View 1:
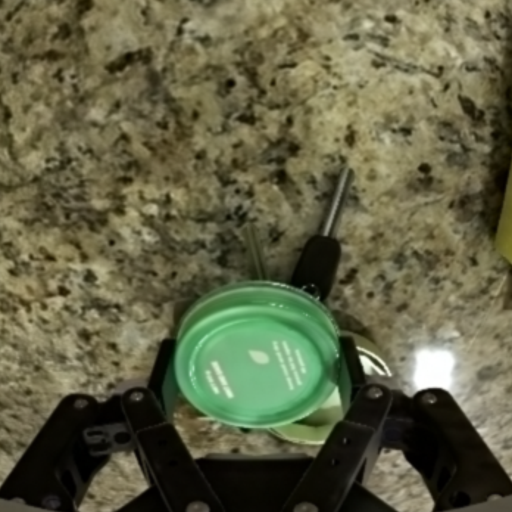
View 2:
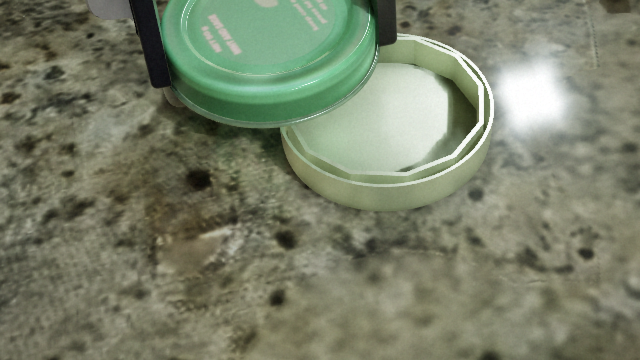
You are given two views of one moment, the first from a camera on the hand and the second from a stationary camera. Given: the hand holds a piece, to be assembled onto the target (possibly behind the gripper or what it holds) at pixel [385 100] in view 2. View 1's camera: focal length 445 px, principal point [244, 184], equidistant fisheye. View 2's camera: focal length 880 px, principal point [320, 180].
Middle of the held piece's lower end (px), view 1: [257, 352]
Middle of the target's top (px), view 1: [324, 401]
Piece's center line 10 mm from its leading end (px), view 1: [257, 366]
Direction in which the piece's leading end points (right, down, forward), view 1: [0.03, -0.29, 0.96]
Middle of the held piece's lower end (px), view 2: [271, 49]
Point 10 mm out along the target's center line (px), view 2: [384, 77]
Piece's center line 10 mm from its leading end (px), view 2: [268, 26]
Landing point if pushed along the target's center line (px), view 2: [271, 52]
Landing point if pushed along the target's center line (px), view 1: [257, 350]
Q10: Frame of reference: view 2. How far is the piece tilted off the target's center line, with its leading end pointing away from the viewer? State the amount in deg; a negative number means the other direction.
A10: 1
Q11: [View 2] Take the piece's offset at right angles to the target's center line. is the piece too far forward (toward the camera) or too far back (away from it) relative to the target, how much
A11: too far back, 28 mm
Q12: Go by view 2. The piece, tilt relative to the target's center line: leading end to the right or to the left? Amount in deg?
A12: Left, 1°
